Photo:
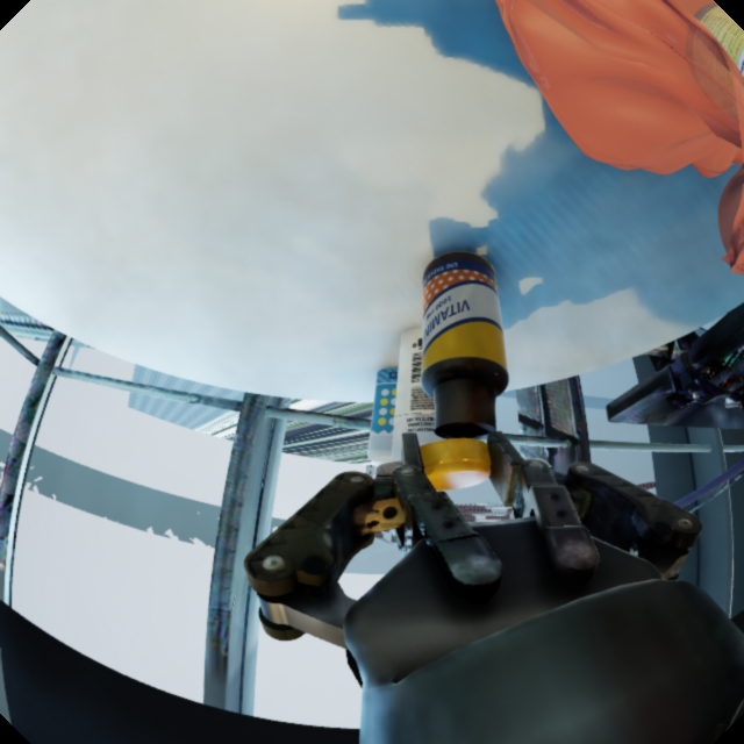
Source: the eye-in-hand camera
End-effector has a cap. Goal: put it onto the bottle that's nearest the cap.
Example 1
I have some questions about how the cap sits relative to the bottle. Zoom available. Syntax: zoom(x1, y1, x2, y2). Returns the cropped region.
zoom(370, 380, 510, 520)
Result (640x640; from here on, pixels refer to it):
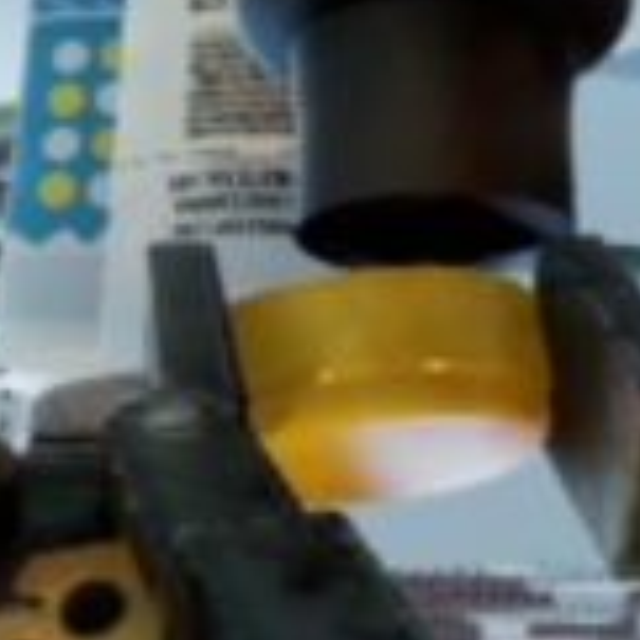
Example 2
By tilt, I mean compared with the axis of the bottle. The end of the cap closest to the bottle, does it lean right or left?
It leans left.
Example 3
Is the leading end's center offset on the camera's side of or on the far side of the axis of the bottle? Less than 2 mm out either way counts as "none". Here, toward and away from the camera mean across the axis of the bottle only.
far side
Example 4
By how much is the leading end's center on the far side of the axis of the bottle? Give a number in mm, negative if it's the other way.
4.7
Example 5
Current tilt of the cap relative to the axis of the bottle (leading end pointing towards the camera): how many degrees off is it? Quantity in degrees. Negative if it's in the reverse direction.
-5
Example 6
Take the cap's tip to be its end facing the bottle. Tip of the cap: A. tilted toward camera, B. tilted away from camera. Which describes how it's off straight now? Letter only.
B
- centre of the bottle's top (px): (434, 239)
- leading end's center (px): (363, 333)
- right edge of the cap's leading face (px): (539, 311)
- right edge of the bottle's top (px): (577, 238)
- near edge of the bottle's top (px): (438, 192)
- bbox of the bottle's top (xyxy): [292, 192, 576, 277]
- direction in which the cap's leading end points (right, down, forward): [-0.01, -0.84, 0.54]
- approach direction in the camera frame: [0.10, -0.89, 0.44]
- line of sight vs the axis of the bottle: 73°
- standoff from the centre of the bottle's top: 9.6 mm
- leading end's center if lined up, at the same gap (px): (433, 323)
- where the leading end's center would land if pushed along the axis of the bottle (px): (366, 251)
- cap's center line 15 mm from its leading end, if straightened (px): (358, 467)
